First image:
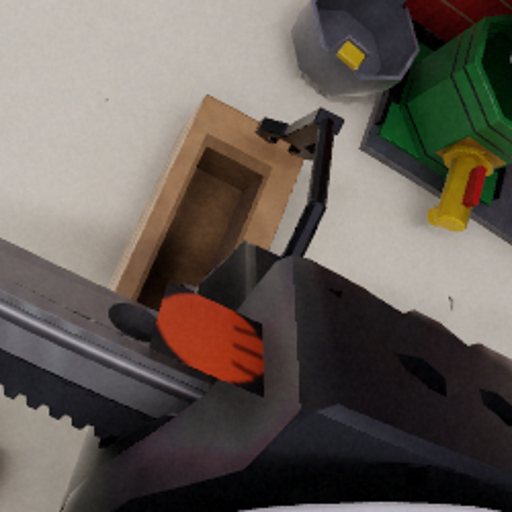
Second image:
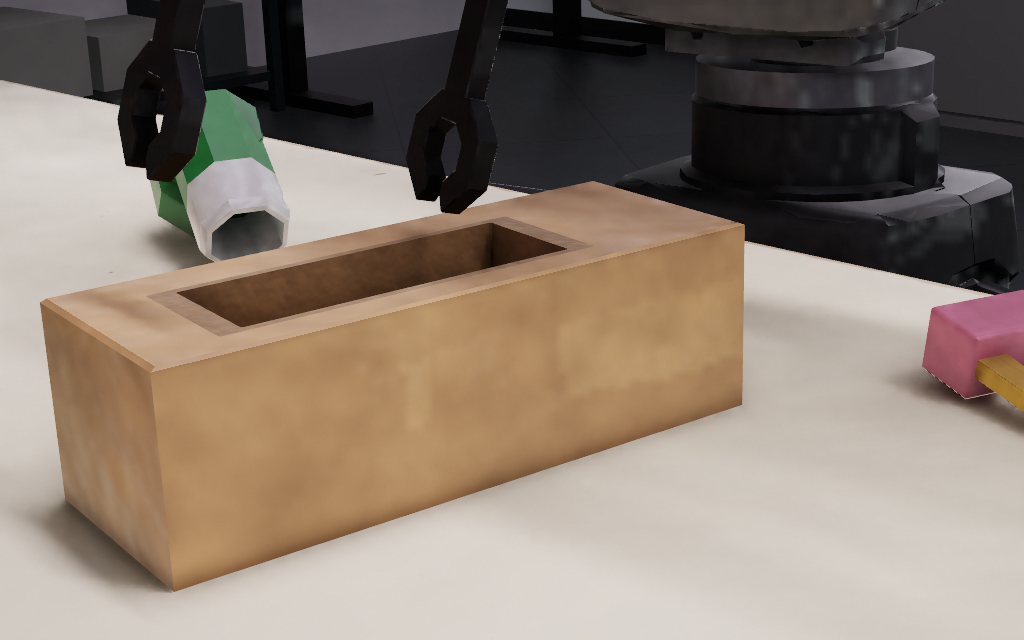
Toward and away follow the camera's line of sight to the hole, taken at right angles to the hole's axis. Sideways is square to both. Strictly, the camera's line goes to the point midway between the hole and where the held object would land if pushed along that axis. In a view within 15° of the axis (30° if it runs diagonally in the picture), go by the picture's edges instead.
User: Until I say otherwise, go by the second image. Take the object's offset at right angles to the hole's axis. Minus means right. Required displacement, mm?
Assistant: -12 mm

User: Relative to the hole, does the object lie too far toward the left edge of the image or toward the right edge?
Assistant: It lies too far toward the left edge.

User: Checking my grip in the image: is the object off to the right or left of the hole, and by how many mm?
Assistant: Left, 12 mm

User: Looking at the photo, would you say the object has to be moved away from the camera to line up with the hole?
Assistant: No

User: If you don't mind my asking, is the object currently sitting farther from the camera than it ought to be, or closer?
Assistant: farther

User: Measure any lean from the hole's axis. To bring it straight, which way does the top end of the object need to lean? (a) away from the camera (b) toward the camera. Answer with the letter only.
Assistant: b

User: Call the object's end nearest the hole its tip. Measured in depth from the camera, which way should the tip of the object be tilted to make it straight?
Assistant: Away from the camera

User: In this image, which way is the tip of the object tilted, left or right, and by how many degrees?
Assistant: Left, 16 degrees
